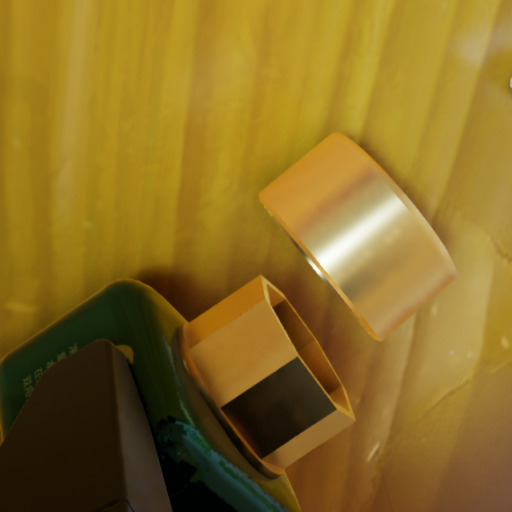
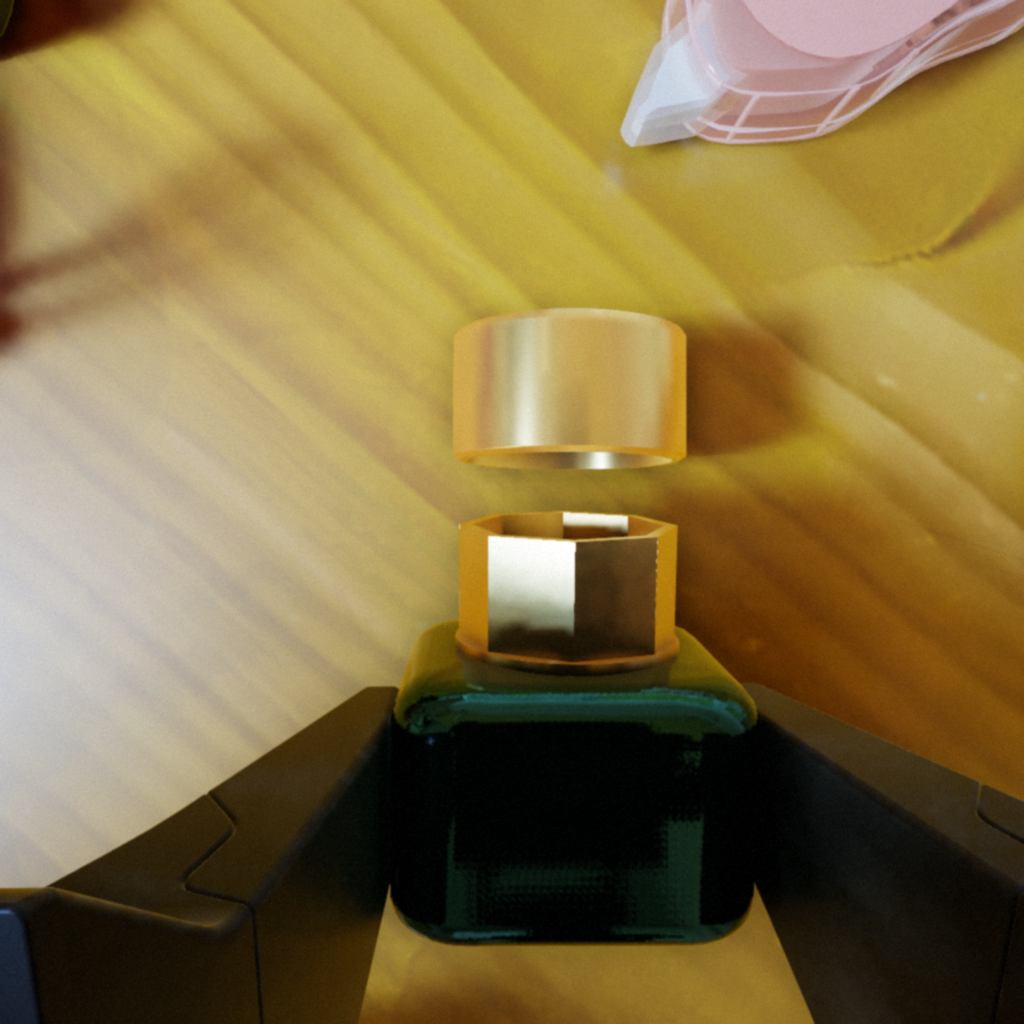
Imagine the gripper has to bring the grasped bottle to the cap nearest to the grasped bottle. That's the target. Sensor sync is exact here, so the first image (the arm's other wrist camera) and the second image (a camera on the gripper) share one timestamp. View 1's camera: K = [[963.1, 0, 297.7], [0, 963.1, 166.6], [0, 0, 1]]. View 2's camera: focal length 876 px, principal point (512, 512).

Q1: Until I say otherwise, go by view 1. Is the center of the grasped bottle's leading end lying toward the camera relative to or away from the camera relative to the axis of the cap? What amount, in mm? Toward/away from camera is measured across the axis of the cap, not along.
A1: toward, 9.5 mm

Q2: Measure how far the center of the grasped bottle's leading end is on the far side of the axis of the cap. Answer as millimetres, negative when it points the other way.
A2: -9.5

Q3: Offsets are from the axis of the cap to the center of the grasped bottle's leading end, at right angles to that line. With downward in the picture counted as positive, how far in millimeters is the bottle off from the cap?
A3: +8.3 mm

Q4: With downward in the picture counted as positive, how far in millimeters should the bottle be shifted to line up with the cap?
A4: -8.3 mm

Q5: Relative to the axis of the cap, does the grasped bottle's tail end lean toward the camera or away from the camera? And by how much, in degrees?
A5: away, 5°

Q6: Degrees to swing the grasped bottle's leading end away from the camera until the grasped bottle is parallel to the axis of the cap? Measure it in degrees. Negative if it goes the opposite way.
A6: 5

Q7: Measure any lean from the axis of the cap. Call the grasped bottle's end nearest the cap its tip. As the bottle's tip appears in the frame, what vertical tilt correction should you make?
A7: Tip tilted up

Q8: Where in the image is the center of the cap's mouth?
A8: (316, 269)

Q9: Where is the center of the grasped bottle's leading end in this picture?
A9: (309, 345)

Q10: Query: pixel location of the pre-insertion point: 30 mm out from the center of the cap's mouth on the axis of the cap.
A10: (169, 391)

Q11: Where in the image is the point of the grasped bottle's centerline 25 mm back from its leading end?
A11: (171, 440)

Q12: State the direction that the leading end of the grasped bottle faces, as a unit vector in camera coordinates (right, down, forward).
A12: [0.82, -0.57, -0.02]

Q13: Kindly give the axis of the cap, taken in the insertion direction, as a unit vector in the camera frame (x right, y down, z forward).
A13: [0.77, -0.63, 0.07]

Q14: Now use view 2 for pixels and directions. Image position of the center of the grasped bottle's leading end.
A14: (568, 521)

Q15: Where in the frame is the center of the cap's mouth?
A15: (568, 461)

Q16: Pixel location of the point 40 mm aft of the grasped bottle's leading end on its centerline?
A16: (561, 847)

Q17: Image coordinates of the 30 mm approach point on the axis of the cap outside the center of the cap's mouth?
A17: (567, 689)

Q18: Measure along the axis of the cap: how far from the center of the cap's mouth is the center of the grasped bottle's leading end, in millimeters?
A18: 8.1 mm

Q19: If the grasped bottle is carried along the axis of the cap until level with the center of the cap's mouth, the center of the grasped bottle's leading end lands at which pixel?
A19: (568, 452)

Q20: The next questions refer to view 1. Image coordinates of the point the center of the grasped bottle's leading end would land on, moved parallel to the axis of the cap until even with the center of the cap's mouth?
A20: (351, 310)
